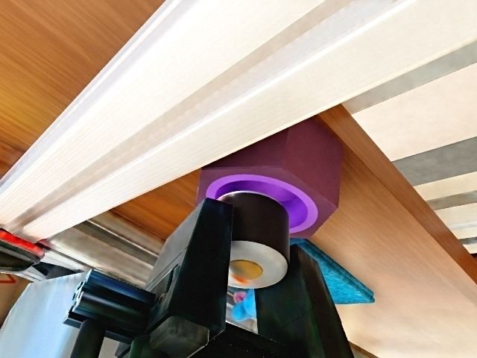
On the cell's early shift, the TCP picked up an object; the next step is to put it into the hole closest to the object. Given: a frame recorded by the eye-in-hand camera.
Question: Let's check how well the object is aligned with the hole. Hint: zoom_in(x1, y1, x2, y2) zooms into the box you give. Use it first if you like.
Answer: zoom_in(150, 110, 370, 330)
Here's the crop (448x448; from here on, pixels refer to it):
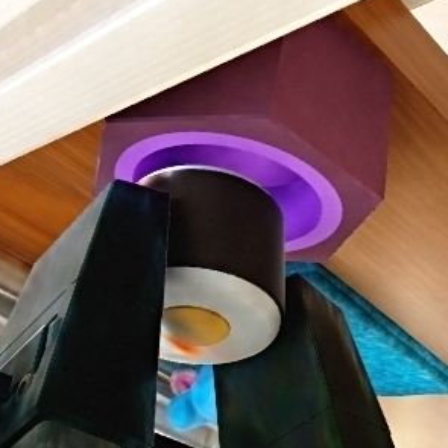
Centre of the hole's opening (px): [225, 199]
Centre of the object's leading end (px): [201, 213]
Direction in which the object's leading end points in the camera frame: [0.10, -0.73, 0.68]
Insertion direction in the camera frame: [0.22, -0.81, 0.54]
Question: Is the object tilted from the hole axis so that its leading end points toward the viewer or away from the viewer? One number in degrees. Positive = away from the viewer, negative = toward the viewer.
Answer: 10
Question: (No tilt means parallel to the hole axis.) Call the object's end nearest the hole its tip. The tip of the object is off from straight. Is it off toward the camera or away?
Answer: away
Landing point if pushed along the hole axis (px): [205, 195]
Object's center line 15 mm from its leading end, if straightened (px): [184, 283]
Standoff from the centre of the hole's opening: 4.1 mm
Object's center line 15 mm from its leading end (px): [195, 278]
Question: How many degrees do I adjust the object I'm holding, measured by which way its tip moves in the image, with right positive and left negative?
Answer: 6°
